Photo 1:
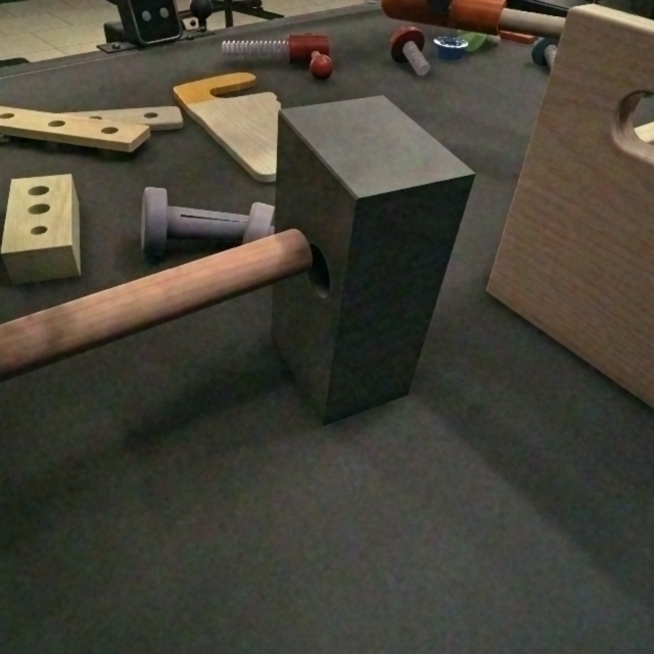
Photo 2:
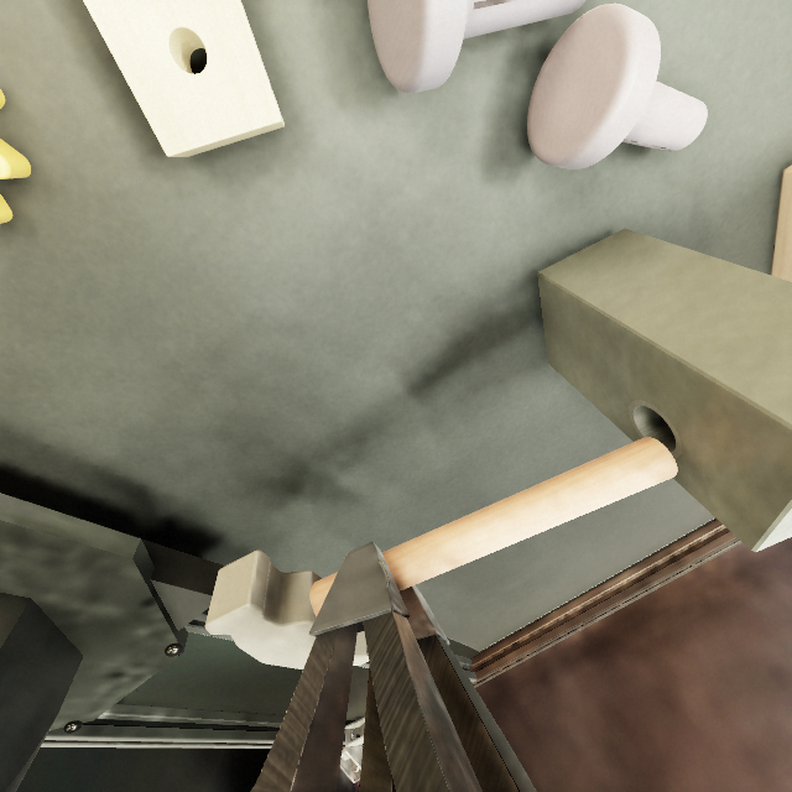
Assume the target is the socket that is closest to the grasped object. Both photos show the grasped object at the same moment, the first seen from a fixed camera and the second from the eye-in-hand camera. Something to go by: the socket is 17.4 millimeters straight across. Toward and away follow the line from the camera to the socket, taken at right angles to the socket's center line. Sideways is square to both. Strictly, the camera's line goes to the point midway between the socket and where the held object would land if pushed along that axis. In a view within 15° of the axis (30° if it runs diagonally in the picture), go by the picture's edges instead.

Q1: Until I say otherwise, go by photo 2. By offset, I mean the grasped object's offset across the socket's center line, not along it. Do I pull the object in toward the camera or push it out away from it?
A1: Push it out away from the camera, 4.9 mm.

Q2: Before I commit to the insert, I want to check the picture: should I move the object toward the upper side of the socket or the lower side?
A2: Move it toward the upper side in the picture.

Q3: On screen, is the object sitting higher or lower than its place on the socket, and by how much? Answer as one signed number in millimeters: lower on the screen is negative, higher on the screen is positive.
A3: -8.2 mm

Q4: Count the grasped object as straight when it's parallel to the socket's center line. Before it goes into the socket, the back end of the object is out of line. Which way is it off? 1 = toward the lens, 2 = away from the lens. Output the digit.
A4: 2

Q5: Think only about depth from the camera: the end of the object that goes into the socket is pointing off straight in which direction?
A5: Toward the camera

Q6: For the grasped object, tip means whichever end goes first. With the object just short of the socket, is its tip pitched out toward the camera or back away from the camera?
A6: Out toward the camera
